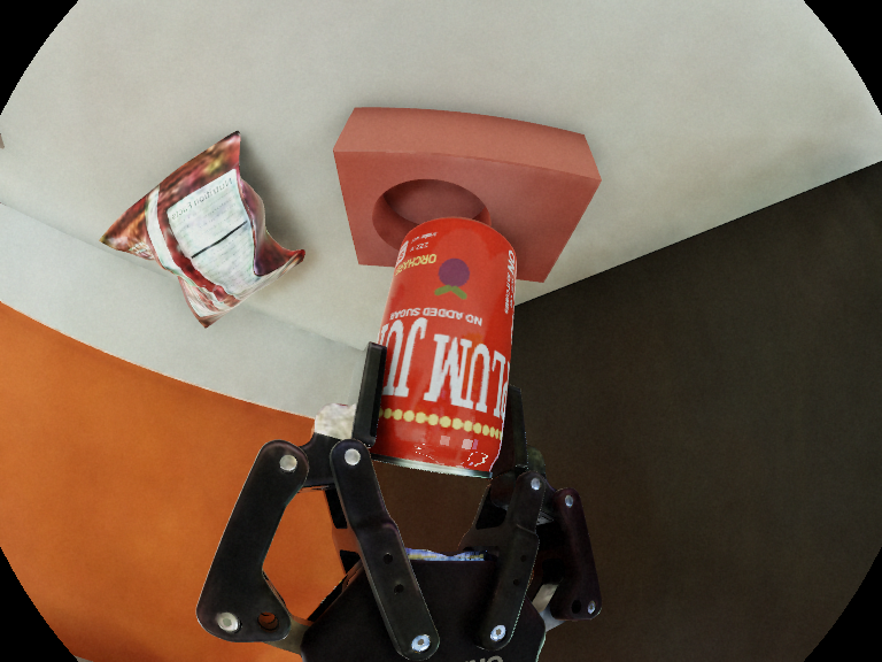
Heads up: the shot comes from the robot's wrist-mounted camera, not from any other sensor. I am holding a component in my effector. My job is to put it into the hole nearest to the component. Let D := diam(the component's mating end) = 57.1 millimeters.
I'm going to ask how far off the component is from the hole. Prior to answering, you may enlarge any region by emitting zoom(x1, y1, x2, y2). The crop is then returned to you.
zoom(120, 70, 650, 600)
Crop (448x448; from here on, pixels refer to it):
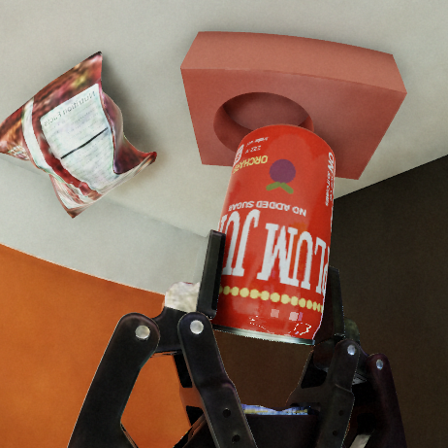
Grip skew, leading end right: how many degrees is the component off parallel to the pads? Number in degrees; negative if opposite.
0
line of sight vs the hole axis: 48°
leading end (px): (287, 151)
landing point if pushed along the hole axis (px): (287, 141)
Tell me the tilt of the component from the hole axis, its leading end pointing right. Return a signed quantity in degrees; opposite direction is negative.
5
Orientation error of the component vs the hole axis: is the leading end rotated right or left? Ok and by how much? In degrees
5° right
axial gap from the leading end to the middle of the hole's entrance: 7.1 mm
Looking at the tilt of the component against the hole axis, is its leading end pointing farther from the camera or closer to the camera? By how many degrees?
1° closer
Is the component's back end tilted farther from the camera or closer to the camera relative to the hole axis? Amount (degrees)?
1° farther
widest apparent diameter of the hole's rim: 101 px
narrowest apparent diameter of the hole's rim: 67 px
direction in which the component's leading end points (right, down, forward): [0.15, -0.91, 0.39]
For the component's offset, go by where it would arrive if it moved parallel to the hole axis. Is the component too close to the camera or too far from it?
Too far
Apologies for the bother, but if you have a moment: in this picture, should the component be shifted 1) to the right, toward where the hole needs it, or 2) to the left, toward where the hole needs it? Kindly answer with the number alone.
2
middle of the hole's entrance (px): (263, 130)
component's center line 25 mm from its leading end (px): (281, 187)
